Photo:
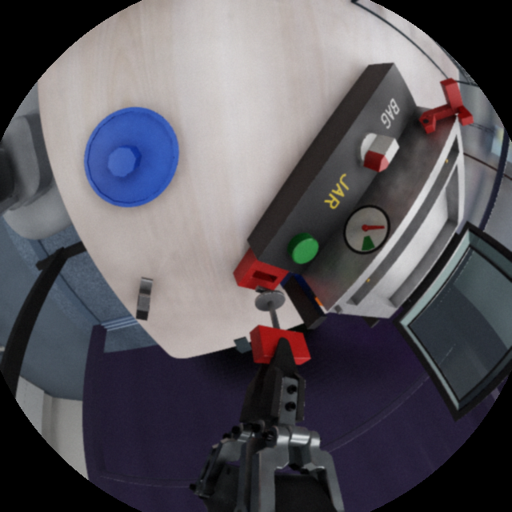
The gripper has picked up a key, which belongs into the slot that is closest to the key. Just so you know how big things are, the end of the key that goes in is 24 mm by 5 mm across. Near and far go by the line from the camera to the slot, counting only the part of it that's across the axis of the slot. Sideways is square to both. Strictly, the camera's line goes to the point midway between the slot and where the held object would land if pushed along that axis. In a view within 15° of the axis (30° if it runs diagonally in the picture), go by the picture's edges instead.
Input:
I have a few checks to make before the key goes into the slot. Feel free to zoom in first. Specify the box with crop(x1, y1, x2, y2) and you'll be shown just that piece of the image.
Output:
crop(210, 240, 310, 340)
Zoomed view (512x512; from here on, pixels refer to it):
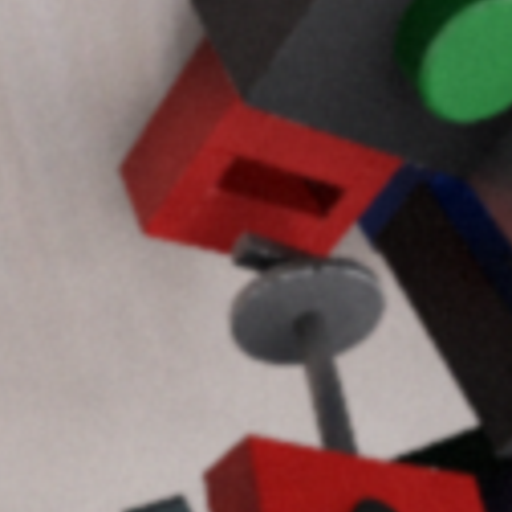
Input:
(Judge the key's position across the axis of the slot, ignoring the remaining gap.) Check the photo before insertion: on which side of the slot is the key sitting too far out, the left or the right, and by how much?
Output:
The left, 3.8 mm
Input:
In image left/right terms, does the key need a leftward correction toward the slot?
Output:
No
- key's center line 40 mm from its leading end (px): (340, 450)
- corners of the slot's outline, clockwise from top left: (237, 156), (347, 190), (325, 219), (214, 188)
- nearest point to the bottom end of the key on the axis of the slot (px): (312, 244)
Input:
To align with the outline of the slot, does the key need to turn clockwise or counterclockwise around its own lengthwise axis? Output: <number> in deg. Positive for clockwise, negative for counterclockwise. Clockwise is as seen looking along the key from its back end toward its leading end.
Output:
1
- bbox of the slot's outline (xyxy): [214, 156, 347, 219]
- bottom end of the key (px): (292, 253)
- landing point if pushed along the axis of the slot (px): (264, 197)
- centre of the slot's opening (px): (283, 189)
